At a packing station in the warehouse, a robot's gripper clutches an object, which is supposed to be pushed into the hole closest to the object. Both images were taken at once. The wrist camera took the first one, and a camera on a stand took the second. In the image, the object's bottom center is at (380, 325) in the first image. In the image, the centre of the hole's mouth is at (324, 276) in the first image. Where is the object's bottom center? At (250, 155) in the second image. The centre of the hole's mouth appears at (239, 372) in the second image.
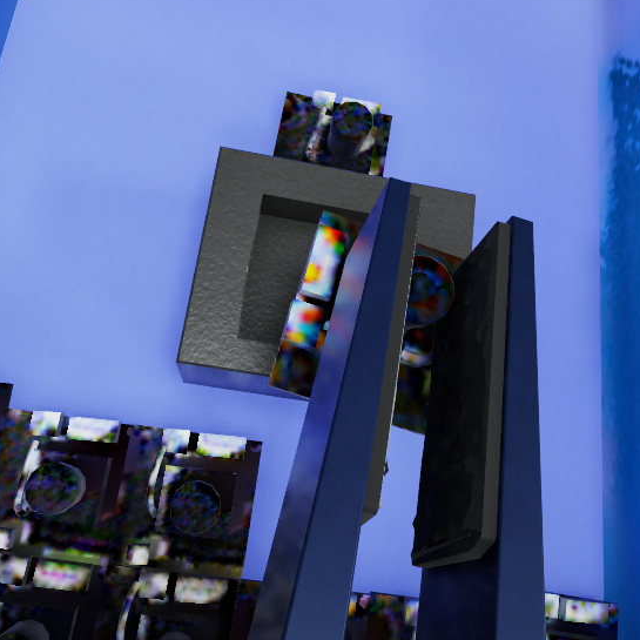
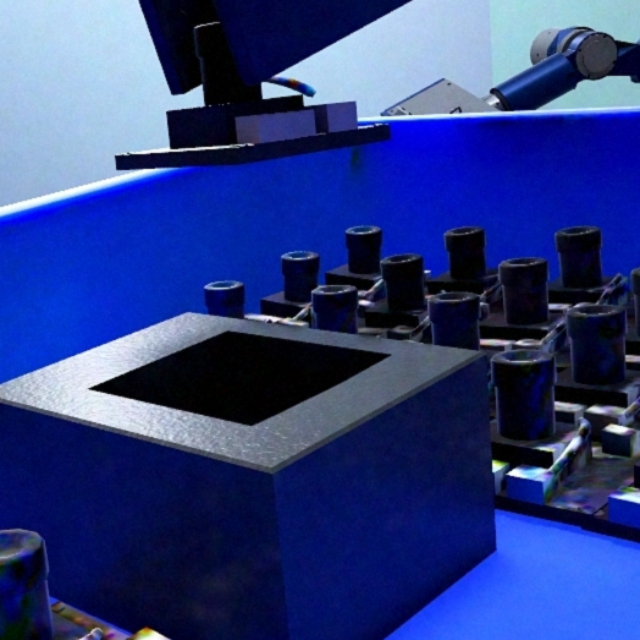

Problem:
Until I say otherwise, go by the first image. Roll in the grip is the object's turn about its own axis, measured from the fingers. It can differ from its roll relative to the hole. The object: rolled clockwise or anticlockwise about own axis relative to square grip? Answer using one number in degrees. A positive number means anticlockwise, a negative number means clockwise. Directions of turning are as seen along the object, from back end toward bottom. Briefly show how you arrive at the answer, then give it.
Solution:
Across its bottom, its midline runs from (295, 296) to (464, 353)
Square in the fingers, that would run from (293, 300) to (464, 349)
So it's rolled about 3° clockwise
Answer: -3

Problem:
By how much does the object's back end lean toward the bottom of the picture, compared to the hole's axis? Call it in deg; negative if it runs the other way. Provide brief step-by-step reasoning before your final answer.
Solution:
Bottom at (380, 325)
20 mm back along its center line: (409, 309)
If it were straight, that would be at (404, 302)
The difference has a component of 6.9 px toward the bottom of the picture
At about 5.38 px/mm, that's 6.9 / 5.38 = 1.3 mm
Its back end leans asin(1.3 / 20) = 4° that way, so its bottom points toward the top of the picture
Answer: 4

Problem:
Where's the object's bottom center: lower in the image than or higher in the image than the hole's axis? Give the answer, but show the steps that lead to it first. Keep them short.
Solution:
Bottom at (380, 325), hole at (324, 276)
Gap along the axis ≈ 36.9 mm
Pushed straight in, it lands at (349, 355)
Its miss has a component of 78.3 px toward the bottom of the picture
Scale that way ≈ 3.73 px/mm
Offset = 78.3 / 3.73 = 21.0 mm
Answer: Lower

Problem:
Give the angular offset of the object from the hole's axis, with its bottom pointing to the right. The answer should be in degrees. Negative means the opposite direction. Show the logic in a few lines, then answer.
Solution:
Bottom at (380, 325)
20 mm back along its center line: (409, 309)
If it were straight, that would be at (404, 302)
The difference has a component of 4.2 px to the right
At about 5.38 px/mm, that's 4.2 / 5.38 = 0.8 mm
Its back end leans asin(0.8 / 20) = 2° that way, so its bottom points to the left
Answer: -2

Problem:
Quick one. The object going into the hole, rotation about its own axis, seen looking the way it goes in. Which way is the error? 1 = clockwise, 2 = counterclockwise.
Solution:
1

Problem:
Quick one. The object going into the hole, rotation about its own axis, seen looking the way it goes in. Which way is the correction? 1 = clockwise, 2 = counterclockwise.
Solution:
2
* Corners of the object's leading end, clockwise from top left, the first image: (321, 214), (484, 271), (442, 441), (266, 385)
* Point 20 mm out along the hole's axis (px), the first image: (336, 253)
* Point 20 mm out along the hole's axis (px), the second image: (228, 267)
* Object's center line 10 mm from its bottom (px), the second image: (244, 103)
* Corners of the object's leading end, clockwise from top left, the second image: (116, 170), (258, 148), (391, 139), (239, 164)
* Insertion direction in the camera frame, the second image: [0.13, 0.96, 0.23]
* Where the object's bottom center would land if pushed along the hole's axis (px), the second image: (268, 336)
